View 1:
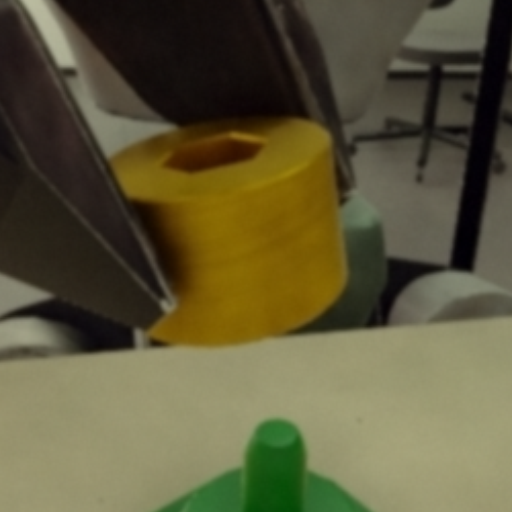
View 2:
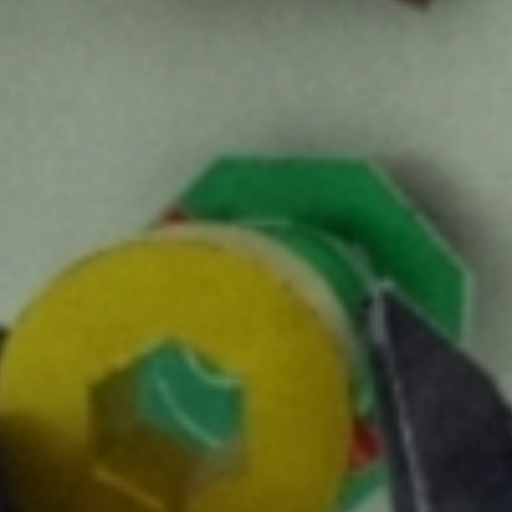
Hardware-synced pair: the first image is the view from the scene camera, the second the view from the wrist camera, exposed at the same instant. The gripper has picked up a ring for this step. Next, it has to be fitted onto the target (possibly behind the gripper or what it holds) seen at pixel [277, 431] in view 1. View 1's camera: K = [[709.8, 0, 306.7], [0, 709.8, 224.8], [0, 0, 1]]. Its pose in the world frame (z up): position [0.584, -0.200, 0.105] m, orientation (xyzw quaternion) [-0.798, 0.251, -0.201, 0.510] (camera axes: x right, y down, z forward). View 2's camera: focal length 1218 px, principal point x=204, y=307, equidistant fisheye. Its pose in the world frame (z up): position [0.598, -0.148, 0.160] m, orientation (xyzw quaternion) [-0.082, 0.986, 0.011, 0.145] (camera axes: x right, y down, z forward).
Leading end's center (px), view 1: x=239, y=285
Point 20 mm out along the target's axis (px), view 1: x=284, y=303
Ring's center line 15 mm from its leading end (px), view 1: x=215, y=168
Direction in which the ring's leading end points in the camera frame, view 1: [0.13, 0.90, 0.41]
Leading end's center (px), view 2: x=203, y=380
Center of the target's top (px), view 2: x=218, y=343
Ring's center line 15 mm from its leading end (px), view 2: x=173, y=420
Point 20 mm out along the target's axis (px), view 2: x=154, y=349
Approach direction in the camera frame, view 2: [0.29, 0.00, 0.96]
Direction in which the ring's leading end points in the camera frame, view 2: [0.14, -0.13, 0.98]
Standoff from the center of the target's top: 23.4 mm
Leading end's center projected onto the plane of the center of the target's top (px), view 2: x=270, y=367
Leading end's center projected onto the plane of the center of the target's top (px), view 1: x=234, y=441

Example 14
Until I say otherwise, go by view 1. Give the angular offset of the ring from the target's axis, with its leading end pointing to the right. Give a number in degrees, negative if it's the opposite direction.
+11

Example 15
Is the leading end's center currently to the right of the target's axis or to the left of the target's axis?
Left

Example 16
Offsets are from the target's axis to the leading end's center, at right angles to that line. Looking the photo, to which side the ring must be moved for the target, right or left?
Right

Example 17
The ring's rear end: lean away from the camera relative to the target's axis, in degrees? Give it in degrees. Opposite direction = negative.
-1

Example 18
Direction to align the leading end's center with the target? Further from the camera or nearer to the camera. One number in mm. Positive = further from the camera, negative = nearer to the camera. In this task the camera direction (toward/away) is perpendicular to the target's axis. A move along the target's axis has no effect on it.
+2.1

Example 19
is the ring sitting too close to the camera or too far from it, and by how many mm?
too close to the camera, 2.1 mm

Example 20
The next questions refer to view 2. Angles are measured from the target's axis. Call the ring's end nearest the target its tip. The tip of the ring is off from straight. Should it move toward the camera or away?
toward

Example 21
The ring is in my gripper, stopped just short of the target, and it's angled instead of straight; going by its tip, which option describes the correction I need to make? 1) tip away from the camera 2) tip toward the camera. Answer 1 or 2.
2
